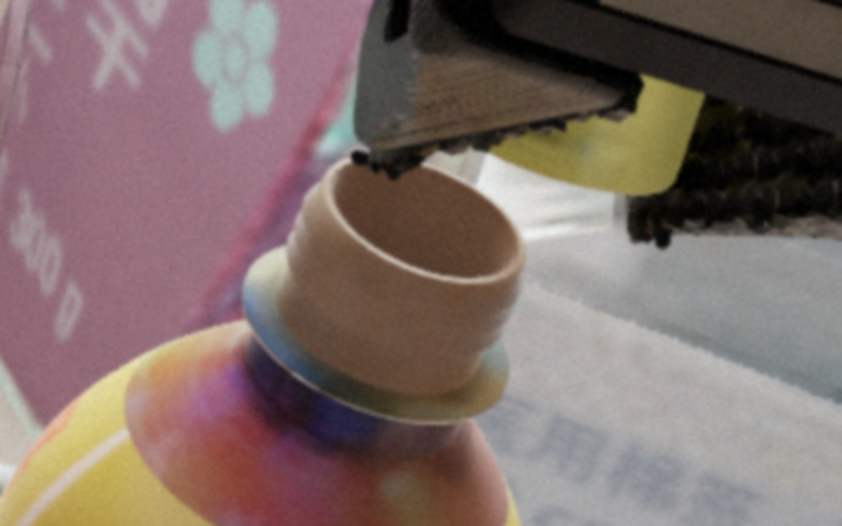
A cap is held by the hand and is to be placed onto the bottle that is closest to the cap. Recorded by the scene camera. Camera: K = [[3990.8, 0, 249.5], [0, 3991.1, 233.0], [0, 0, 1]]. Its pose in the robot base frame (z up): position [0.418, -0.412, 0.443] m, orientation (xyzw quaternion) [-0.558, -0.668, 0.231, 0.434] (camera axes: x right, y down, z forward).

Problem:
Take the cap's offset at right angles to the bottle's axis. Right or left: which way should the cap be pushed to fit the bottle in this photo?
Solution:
It should be pushed to the left.
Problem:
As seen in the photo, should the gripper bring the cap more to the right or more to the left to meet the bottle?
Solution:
It should bring it more to the left.
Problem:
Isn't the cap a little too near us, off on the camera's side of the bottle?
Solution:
Yes
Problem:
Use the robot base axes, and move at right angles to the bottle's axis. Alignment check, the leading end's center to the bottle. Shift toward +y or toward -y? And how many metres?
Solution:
-y, 0.0036 m
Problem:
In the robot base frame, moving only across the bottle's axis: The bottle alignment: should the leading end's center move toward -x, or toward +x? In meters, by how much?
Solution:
-x, 0.0168 m
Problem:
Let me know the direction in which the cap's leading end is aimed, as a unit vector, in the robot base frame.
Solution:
[0.22, -0.01, -0.98]
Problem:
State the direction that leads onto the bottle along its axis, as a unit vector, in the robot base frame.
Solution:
[0.00, 0.00, -1.00]
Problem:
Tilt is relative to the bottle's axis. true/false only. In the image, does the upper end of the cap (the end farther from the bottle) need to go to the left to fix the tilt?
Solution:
false
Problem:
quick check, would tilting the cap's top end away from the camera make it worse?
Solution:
yes
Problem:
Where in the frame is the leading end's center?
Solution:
(539, 133)
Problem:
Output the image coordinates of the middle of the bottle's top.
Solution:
(424, 219)
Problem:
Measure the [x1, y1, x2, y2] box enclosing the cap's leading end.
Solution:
[405, 72, 673, 197]
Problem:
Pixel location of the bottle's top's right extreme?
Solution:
(526, 263)
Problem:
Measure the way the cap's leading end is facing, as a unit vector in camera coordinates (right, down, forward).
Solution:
[-0.32, 0.89, 0.32]
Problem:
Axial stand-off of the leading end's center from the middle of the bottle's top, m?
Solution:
0.0243 m
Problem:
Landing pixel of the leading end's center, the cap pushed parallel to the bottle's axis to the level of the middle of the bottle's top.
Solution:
(460, 310)
